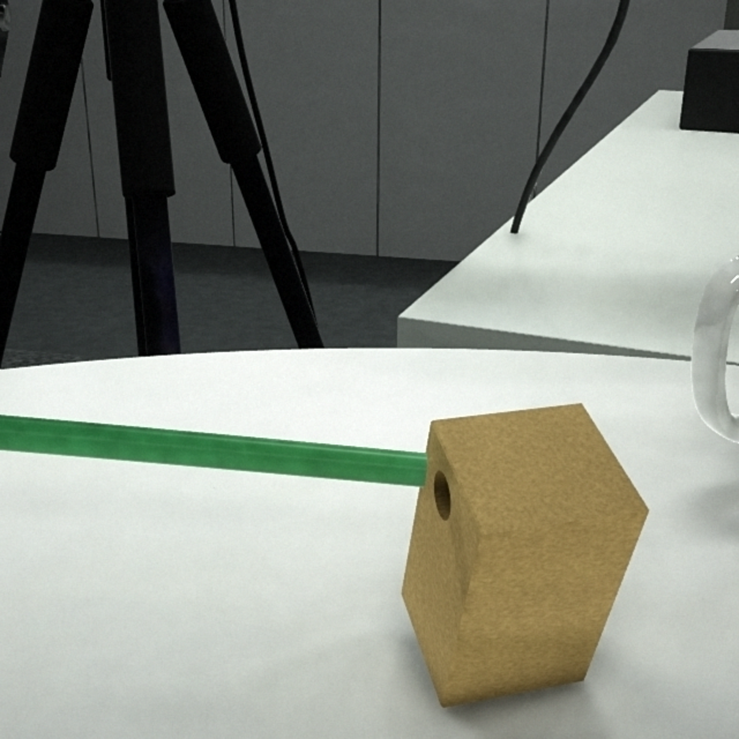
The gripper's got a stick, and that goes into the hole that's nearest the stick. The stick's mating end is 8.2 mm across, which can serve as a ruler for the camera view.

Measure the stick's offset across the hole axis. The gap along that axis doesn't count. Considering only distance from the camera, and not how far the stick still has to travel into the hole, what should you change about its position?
Move it farther from the camera
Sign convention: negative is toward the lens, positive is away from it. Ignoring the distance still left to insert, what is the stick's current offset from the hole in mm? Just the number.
-4
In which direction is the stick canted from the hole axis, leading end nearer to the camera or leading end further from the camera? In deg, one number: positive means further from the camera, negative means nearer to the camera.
-11
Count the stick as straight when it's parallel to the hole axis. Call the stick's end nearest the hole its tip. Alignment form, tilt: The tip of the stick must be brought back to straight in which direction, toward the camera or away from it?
The tip must be brought back 11° away from the camera.
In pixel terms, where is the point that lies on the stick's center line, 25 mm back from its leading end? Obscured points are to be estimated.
(317, 461)
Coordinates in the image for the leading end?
(424, 470)
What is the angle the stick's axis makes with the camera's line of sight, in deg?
84
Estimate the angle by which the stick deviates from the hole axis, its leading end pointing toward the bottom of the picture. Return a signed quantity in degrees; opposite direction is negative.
12
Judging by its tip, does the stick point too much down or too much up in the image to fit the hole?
down
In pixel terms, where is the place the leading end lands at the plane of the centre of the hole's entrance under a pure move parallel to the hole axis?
(443, 467)
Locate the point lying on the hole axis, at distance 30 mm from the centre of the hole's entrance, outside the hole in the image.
(317, 512)
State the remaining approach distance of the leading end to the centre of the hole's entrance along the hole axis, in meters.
0.005 m
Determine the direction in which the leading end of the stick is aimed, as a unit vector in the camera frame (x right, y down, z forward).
[1.00, 0.09, 0.05]
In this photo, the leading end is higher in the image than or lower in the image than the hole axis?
Higher
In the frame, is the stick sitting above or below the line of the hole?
Above
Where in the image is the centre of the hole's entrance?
(442, 495)
